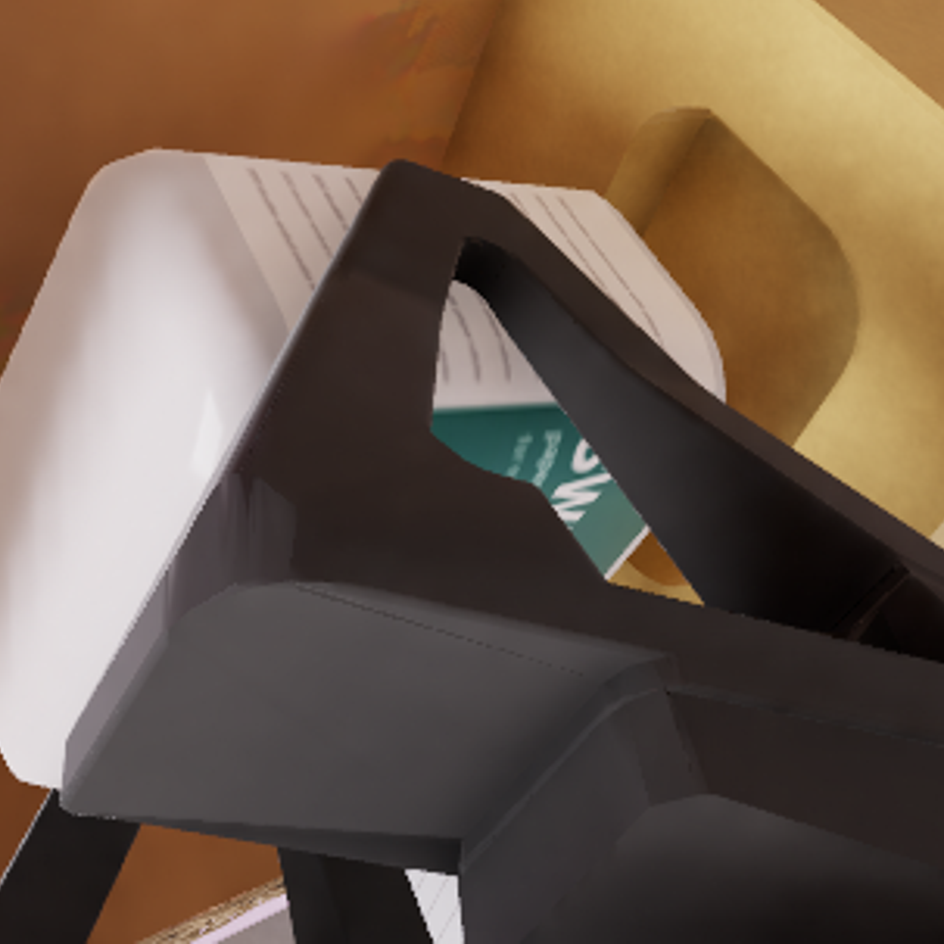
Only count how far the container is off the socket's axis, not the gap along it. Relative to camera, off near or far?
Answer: Far

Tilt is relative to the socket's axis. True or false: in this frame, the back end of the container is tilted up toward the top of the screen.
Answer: True

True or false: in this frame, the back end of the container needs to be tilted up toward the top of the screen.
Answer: False

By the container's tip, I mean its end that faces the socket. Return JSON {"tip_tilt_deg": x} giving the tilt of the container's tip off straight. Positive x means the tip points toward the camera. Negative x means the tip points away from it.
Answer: {"tip_tilt_deg": -9.2}

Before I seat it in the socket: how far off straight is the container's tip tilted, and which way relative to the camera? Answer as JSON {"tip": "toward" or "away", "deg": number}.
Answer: {"tip": "away", "deg": 9.2}

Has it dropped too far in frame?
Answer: Yes
